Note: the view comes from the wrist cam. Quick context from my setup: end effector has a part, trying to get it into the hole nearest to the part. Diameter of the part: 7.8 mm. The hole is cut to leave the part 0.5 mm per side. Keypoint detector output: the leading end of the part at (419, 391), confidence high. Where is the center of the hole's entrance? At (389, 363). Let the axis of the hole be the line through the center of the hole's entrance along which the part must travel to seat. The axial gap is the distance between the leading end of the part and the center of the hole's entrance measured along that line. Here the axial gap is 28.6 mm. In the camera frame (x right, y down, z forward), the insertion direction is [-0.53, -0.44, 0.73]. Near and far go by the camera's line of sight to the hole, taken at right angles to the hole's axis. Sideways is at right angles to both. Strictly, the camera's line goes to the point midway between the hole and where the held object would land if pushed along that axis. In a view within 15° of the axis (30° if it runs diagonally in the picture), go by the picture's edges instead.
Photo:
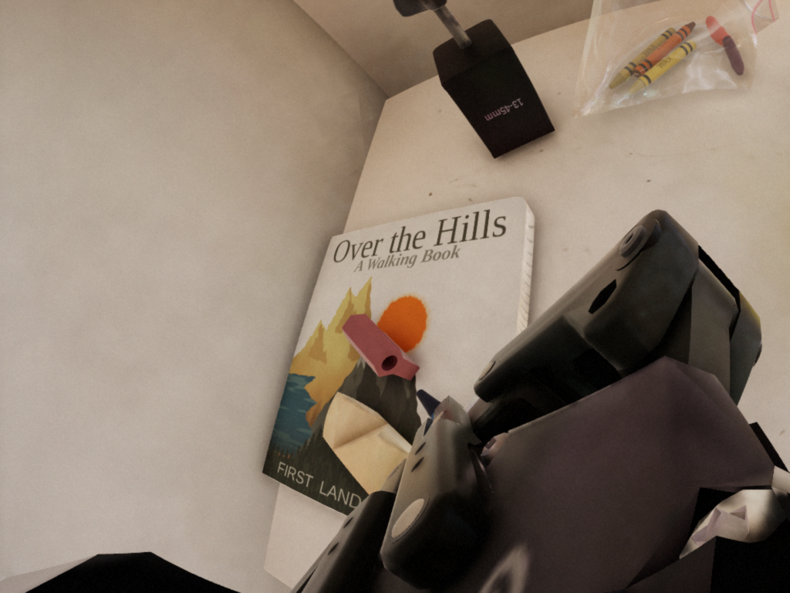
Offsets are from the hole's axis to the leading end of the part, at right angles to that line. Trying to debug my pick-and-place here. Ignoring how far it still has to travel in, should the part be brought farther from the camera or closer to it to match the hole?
Farther
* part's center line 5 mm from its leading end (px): (426, 399)
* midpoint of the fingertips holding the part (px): (453, 429)
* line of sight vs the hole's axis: 49 degrees
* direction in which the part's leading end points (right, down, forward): [-0.56, -0.49, 0.67]
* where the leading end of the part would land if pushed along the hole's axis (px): (383, 353)
